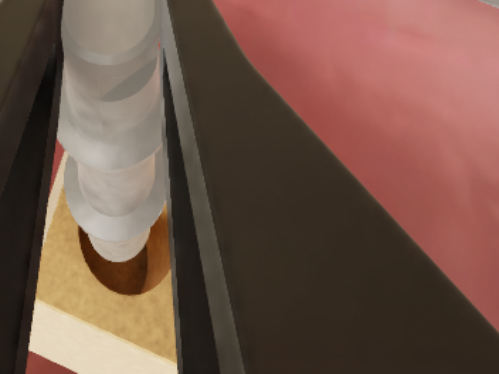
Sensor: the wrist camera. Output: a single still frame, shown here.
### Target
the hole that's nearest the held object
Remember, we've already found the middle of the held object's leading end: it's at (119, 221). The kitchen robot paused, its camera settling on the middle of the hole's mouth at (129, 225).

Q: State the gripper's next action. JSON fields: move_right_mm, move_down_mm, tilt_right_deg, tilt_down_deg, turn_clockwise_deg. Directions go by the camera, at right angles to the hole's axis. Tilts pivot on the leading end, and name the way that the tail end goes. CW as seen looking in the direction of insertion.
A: {"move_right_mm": 4.0, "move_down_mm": -0.7, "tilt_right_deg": 13, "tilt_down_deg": 2, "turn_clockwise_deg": 0}
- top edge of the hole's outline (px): (130, 162)
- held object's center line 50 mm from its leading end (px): (115, 144)
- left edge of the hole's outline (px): (78, 221)
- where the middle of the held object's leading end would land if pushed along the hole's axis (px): (114, 227)
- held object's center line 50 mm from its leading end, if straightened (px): (169, 154)
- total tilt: 13°
